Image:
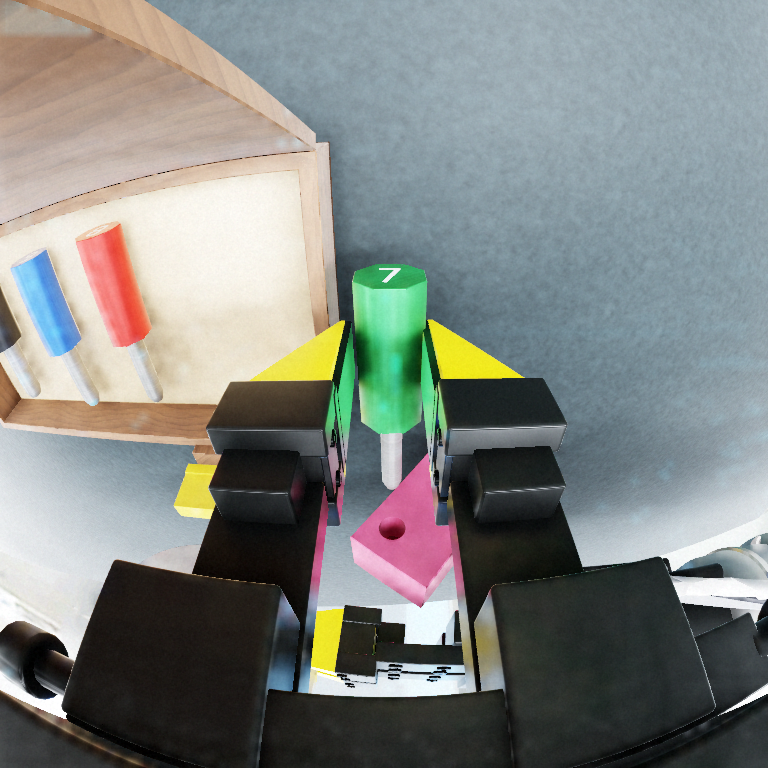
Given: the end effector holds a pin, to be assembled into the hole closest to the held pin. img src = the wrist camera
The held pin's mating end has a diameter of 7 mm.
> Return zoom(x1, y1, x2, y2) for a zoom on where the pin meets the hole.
zoom(330, 420, 490, 580)
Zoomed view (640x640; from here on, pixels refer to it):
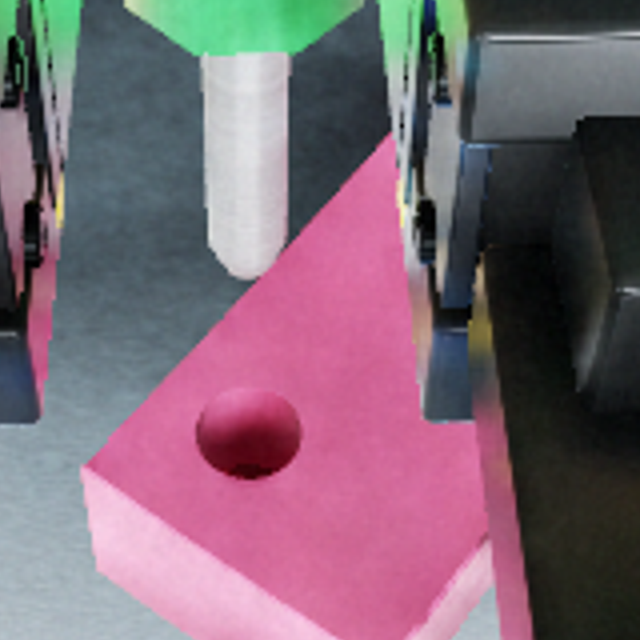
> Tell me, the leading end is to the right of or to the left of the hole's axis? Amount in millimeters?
Left, 0.5 mm
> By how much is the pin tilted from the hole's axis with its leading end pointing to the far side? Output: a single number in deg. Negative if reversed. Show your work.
If it were straight, the pin would be seen about 35° from end-on
It's seen about 39° from end-on
Its rear end leans 39 - 35 = 4° to the far side, so its leading end points to the near side
Answer: -4
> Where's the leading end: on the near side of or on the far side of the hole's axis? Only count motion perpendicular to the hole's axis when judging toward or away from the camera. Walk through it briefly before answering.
Leading end at (247, 262), hole at (248, 432)
Gap along the axis ≈ 16.9 mm
Pushed straight in, it lands at (245, 356)
Its miss has a component of 76.3 px to the far side
Scale that way ≈ 8.57 px/mm
Offset = 76.3 / 8.57 = 8.9 mm
Answer: Far side
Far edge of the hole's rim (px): (249, 387)
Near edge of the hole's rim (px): (247, 479)
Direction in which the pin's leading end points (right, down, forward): [0.02, 0.81, 0.59]
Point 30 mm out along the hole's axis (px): (253, 260)
